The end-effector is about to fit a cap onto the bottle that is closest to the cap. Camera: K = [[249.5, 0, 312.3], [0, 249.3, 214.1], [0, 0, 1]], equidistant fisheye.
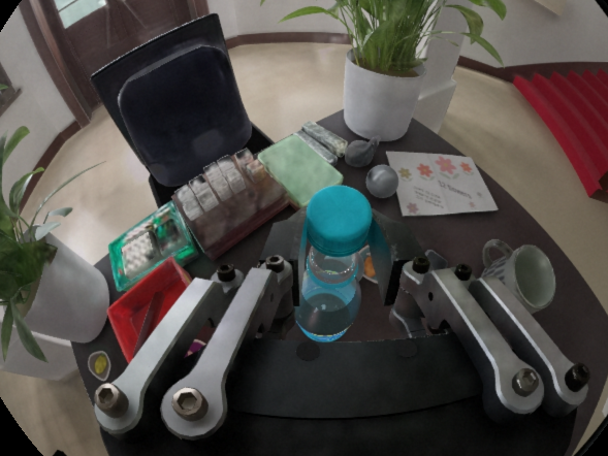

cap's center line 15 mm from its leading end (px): (339, 212)
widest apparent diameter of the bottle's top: 47 px
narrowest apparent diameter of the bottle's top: 43 px
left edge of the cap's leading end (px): (305, 222)
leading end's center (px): (337, 227)
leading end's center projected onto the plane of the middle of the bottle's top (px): (336, 234)
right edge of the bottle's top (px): (357, 257)
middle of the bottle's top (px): (334, 253)
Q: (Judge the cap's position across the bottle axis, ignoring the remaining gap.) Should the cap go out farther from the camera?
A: No
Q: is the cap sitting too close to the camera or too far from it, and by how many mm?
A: too far from the camera, 11.1 mm
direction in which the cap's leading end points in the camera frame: [0.02, 0.50, 0.86]
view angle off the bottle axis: 23 deg
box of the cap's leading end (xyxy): [305, 201, 368, 257]
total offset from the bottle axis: 11.1 mm
